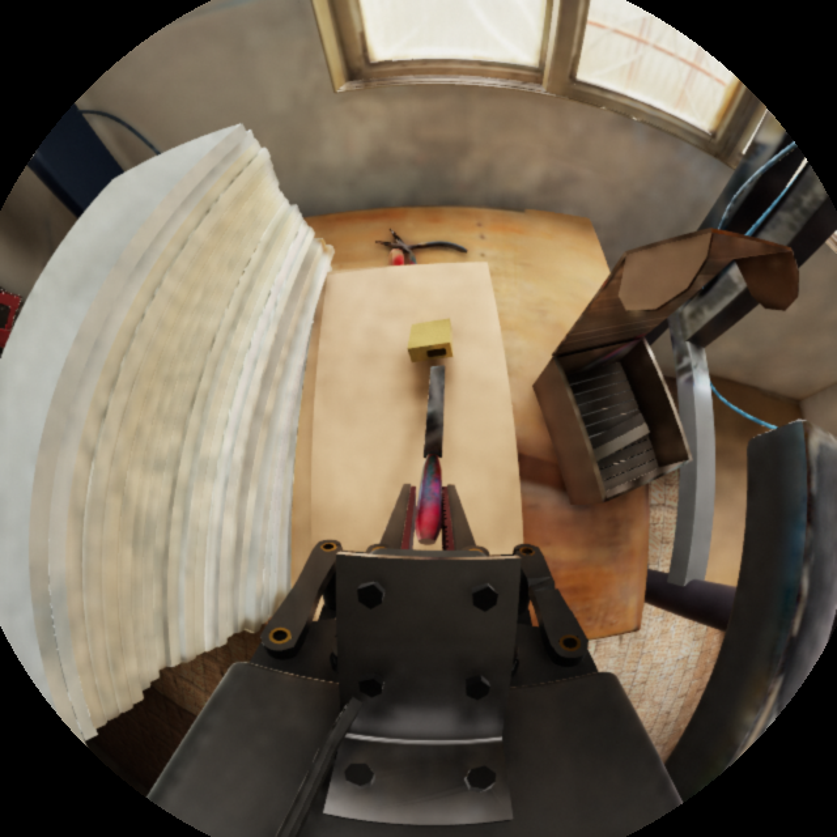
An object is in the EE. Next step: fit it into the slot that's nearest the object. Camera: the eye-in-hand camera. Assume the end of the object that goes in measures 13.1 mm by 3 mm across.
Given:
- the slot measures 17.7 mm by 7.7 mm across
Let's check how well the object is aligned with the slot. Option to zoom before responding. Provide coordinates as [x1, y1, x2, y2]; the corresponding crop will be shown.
[390, 280, 530, 420]
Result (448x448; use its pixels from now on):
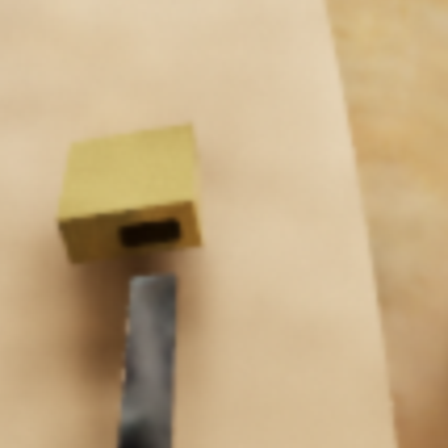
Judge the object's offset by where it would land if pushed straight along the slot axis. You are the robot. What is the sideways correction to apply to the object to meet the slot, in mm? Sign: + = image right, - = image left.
-1.8 mm
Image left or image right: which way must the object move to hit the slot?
Image left
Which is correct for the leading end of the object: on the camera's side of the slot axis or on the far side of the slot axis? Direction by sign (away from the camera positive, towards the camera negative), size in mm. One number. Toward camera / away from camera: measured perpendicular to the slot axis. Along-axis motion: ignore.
9.8
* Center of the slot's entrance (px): (150, 233)
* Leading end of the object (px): (154, 278)
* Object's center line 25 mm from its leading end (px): (151, 334)
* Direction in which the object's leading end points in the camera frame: [0.08, -0.71, 0.70]
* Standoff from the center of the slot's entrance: 8.0 mm
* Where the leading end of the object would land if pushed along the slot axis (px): (155, 261)
